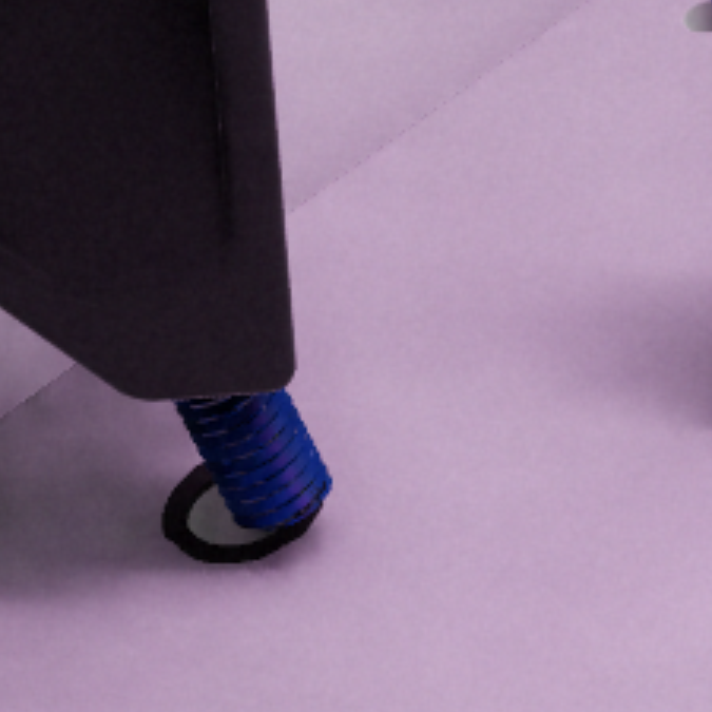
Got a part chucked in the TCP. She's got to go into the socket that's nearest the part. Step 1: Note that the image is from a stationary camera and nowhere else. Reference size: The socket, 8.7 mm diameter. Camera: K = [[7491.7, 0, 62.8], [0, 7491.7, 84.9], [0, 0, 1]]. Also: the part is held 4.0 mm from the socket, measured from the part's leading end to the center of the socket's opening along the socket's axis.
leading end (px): (284, 501)
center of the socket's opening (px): (242, 505)
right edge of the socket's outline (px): (299, 489)
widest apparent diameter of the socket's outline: 117 px
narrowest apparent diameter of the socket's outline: 74 px
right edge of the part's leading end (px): (333, 478)
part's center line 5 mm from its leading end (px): (256, 448)
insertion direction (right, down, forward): [0.23, 0.77, 0.59]
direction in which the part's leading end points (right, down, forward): [0.41, 0.80, 0.44]
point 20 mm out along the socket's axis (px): (183, 302)
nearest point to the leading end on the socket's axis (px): (231, 465)
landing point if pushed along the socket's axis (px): (295, 541)

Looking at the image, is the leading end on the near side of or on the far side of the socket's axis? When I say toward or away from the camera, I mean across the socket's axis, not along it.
near side

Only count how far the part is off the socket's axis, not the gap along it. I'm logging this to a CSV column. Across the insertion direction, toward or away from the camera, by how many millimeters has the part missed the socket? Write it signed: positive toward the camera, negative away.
5.6

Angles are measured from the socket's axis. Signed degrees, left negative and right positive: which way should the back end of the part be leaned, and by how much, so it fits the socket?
+10°

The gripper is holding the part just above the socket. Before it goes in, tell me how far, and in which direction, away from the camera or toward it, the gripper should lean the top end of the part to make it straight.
10 degrees, toward the camera
